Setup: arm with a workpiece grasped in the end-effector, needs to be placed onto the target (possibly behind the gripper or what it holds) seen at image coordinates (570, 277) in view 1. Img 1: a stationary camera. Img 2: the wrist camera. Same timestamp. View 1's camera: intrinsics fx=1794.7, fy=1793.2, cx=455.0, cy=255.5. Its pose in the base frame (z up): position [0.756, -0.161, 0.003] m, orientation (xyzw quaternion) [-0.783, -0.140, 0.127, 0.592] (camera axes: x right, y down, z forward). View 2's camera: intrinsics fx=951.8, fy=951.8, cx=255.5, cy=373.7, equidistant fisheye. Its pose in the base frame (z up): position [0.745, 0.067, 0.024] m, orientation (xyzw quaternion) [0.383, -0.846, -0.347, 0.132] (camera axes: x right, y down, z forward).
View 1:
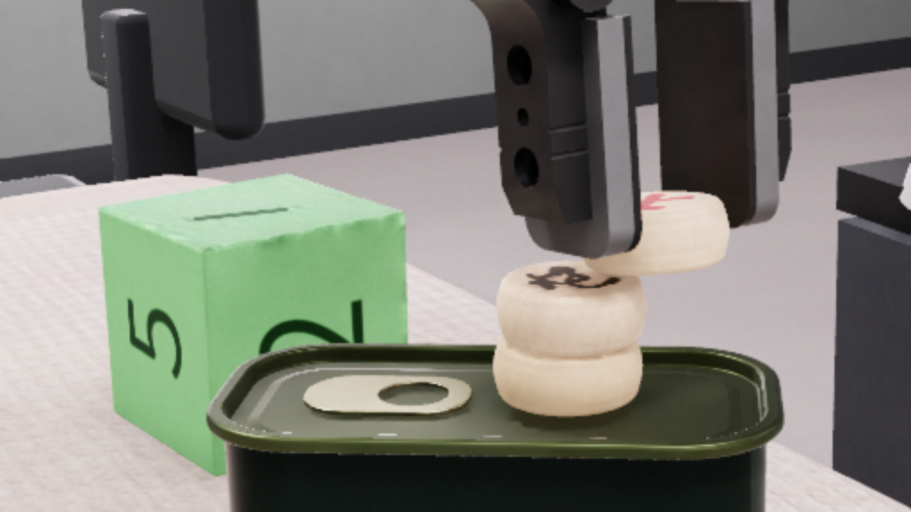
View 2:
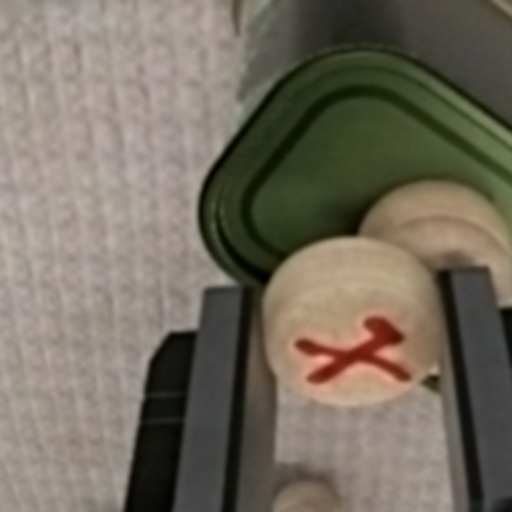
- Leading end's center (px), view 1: [654, 262]
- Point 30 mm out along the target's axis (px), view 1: [567, 98]
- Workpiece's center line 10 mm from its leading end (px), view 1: [651, 202]
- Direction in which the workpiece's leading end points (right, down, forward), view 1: [0.07, 0.98, 0.19]
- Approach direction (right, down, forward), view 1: [0.03, 0.96, 0.27]
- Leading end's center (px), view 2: [351, 298]
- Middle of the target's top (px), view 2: [440, 319]
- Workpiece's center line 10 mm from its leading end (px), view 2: [353, 351]
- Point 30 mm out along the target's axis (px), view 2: [464, 479]
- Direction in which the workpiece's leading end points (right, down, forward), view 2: [0.04, -0.75, 0.66]
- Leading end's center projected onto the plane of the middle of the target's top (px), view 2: [350, 290]
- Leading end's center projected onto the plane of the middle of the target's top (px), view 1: [654, 272]
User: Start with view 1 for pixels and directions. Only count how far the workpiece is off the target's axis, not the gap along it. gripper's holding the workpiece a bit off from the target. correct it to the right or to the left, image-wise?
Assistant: to the left
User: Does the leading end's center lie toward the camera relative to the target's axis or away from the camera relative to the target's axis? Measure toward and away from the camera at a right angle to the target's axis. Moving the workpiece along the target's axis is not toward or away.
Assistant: Away
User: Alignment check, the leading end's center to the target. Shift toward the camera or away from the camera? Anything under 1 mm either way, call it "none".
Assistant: Toward
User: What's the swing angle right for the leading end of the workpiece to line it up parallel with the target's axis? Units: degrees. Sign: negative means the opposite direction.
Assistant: -3
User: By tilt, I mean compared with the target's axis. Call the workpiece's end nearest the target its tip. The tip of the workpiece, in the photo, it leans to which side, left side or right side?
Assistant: right
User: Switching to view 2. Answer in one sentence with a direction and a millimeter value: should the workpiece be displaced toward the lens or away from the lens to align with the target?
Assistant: It should be displaced 7 mm away from the lens.
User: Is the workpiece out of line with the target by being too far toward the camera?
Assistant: Yes
